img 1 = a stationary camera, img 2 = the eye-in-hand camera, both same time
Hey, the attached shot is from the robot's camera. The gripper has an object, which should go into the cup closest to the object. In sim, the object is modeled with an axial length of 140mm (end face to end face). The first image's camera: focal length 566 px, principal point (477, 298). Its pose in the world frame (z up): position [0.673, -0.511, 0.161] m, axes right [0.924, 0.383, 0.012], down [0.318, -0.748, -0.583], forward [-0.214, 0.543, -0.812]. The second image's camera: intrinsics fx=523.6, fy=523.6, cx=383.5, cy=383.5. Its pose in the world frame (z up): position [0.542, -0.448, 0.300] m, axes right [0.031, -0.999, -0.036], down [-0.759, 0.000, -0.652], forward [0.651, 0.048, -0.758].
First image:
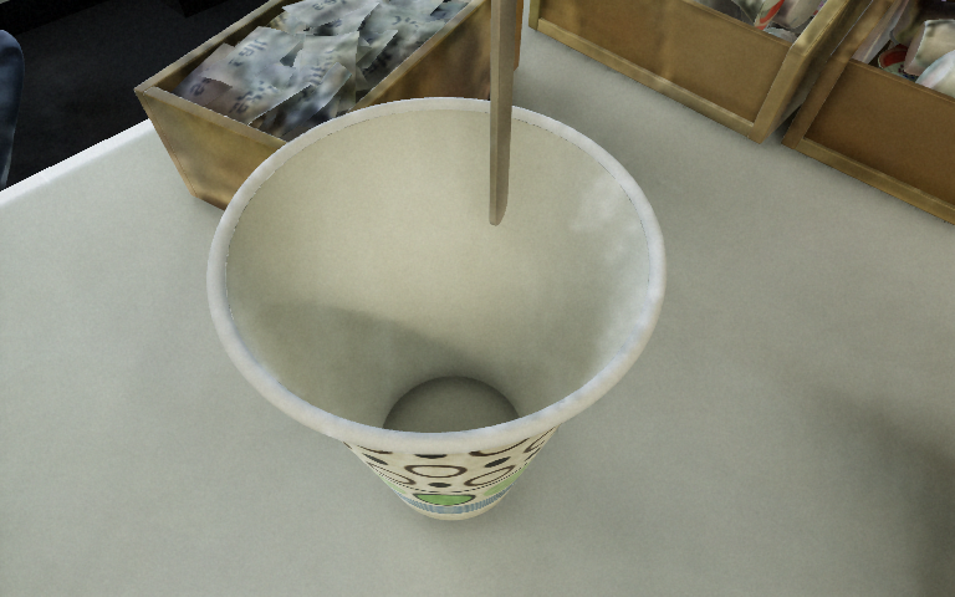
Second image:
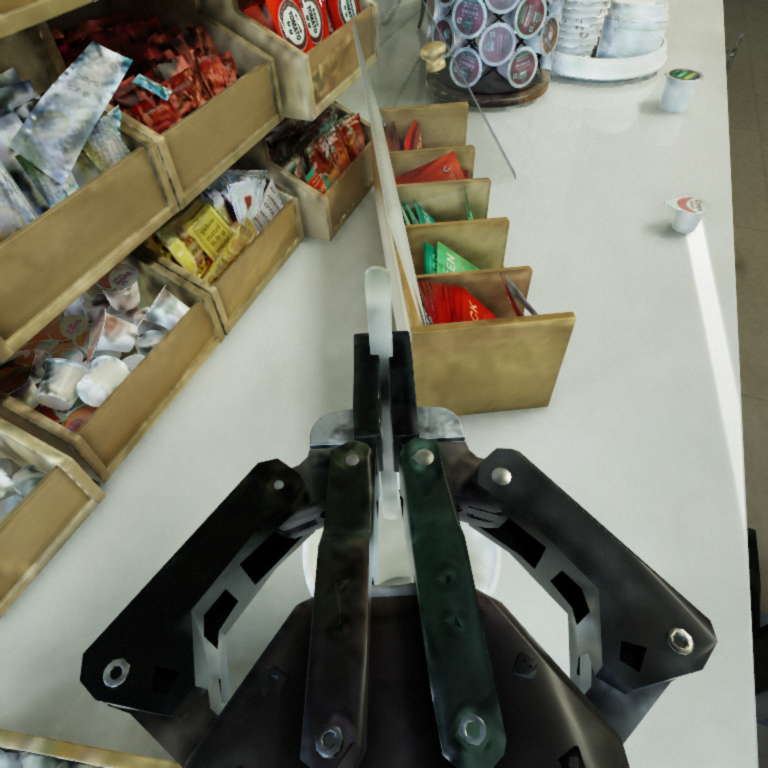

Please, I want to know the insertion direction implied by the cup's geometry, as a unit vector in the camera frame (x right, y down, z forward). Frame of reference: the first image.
[-0.01, 0.58, 0.81]
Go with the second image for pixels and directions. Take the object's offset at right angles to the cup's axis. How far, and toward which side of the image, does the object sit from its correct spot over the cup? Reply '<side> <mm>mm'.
left 4.0mm
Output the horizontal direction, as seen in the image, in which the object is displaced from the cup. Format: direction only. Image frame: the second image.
left
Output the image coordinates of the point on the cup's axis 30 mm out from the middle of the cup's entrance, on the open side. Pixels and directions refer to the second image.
(400, 511)
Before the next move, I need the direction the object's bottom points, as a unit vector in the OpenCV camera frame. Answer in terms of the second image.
[0.04, 0.63, 0.77]
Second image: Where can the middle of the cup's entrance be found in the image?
(401, 542)
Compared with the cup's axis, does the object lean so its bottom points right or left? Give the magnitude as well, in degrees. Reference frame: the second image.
0 deg
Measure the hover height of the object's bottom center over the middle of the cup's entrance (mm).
2.7 mm
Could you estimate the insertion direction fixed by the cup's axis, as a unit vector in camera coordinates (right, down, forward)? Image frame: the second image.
[0.04, 0.65, 0.76]
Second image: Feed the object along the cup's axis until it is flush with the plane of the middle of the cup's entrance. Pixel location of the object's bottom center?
(391, 521)
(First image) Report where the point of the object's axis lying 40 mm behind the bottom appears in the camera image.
(504, 9)
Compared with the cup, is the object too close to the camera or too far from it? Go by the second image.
Too far
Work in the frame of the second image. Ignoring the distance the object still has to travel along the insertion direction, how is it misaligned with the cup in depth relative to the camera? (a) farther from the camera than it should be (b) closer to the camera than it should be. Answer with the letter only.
a
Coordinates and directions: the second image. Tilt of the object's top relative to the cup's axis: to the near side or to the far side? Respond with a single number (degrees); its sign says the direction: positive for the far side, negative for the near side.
-1
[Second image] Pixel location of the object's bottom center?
(391, 518)
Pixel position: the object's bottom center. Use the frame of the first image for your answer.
(498, 220)
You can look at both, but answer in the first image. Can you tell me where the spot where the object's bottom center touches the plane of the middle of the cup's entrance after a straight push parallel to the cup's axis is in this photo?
(497, 230)
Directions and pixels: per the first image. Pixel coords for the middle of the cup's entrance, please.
(439, 231)
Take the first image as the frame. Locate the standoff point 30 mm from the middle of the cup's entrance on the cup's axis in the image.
(431, 95)
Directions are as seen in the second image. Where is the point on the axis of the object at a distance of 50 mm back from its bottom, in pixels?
(387, 460)
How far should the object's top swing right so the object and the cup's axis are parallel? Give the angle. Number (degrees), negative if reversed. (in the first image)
1
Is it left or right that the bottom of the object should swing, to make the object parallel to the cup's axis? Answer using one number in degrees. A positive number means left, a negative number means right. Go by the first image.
1
